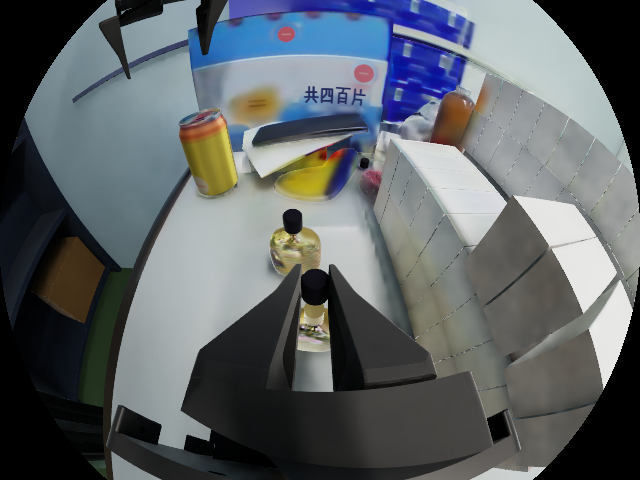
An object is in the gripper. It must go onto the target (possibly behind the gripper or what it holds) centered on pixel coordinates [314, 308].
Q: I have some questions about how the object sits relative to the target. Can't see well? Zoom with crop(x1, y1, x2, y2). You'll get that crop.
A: crop(280, 250, 380, 350)
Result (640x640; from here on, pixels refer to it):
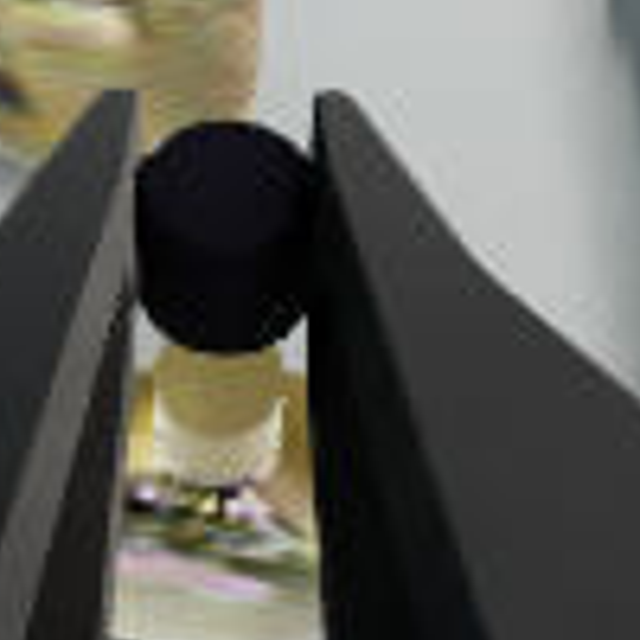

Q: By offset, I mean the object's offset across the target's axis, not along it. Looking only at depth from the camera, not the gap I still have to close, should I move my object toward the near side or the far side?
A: Toward the near side.

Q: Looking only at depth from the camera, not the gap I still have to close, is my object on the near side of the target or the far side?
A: It's on the far side.

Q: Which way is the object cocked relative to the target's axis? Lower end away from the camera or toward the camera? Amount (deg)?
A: 11 degrees toward

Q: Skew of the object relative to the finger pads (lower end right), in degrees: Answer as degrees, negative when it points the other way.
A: 0

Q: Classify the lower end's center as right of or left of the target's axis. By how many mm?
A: 0 mm
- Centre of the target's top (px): (219, 376)
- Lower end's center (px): (224, 286)
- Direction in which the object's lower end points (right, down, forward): [-0.03, 0.77, 0.64]
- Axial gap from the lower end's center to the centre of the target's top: 5 mm
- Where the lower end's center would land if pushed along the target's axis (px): (224, 311)
